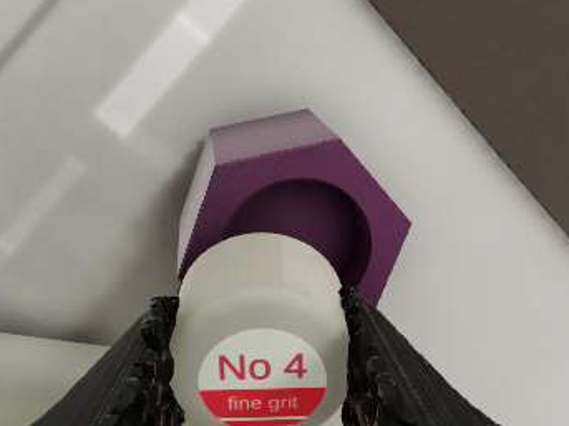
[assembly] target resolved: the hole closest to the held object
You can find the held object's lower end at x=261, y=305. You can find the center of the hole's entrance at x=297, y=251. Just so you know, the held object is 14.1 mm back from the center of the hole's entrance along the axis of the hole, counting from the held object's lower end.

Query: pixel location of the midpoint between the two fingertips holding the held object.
x=261, y=322
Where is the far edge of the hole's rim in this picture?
x=316, y=315
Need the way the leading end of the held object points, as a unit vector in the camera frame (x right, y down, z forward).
[-0.02, -0.33, 0.94]
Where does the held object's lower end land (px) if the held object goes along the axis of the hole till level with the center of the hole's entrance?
x=253, y=269
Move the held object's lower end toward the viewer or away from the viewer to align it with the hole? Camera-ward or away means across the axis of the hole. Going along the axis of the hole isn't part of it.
toward
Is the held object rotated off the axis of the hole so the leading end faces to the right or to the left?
right
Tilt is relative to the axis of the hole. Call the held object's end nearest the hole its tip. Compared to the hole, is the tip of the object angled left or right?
Right.
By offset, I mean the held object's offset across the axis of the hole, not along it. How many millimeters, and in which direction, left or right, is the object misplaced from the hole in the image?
9.9 mm, left
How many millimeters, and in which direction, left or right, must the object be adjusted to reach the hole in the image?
9.9 mm, right
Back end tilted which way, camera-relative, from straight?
Away from the camera.
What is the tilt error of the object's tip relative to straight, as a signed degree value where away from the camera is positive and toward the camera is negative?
-3°
